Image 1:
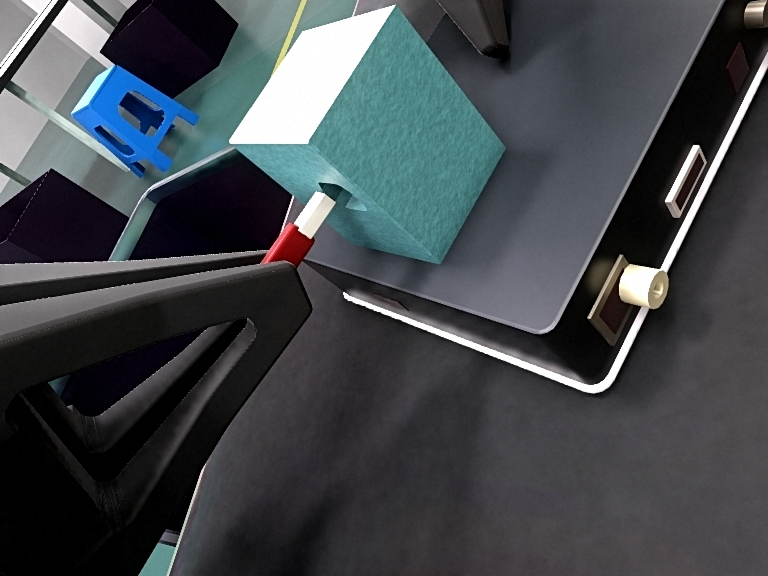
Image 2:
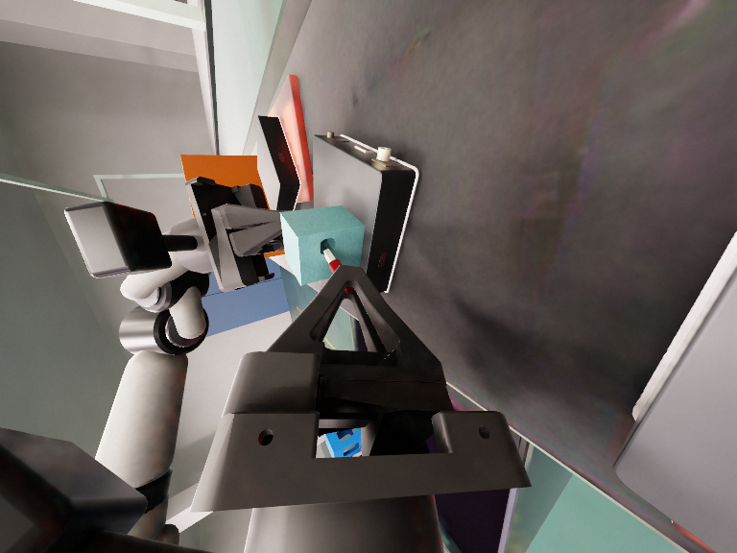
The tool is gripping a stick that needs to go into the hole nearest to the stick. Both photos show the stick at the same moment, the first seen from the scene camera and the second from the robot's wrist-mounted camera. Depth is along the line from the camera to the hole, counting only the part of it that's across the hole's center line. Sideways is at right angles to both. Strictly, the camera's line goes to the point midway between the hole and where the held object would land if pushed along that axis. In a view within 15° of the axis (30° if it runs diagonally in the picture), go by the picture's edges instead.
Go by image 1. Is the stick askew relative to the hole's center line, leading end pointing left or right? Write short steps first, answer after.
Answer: Leading end at [326, 196]
10 mm back along its center line: [302, 231]
If it were straight, that would be at [304, 231]
The difference has a component of 2.1 px left
At about 4.31 px/mm, that's 2.1 / 4.31 = 0.5 mm
Its tail end leans asin(0.5 / 10) = 3° that way, so its leading end points right
Answer: Right
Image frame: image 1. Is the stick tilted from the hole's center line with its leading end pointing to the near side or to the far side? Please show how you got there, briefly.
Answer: Leading end at [326, 196]
10 mm back along its center line: [302, 231]
If it were straight, that would be at [304, 231]
The difference has a component of 1.4 px to the far side
At about 0.82 px/mm, that's 1.4 / 0.82 = 1.7 mm
Its tail end leans asin(1.7 / 10) = 10° that way, so its leading end points to the near side
Answer: Near side
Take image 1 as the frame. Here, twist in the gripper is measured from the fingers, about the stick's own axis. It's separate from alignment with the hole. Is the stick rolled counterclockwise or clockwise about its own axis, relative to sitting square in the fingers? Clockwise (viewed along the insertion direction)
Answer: Counterclockwise
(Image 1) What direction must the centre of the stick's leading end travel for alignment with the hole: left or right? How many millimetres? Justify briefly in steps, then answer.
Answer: Leading end at [326, 196], hole at [342, 196]
Gap along the axis ≈ 1.2 mm
Pushed straight in, it lands at [328, 192]
Its miss has a component of 13.9 px left
Scale that way ≈ 4.3 px/mm
Offset = 13.9 / 4.3 = 3.2 mm
Answer: 3.2 mm right
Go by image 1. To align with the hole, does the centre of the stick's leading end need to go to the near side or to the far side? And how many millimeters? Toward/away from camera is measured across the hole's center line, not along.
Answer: 3.1 mm to the near side
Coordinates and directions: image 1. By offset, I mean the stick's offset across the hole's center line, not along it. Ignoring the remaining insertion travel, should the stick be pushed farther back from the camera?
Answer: No.
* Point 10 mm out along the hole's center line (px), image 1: [320, 232]
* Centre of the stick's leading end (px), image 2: [326, 253]
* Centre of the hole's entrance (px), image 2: [327, 246]
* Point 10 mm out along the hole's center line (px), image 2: [334, 254]
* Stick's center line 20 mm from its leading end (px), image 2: [340, 274]
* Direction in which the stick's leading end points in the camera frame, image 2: [-0.53, -0.69, 0.49]
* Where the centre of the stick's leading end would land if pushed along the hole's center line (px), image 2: [326, 252]
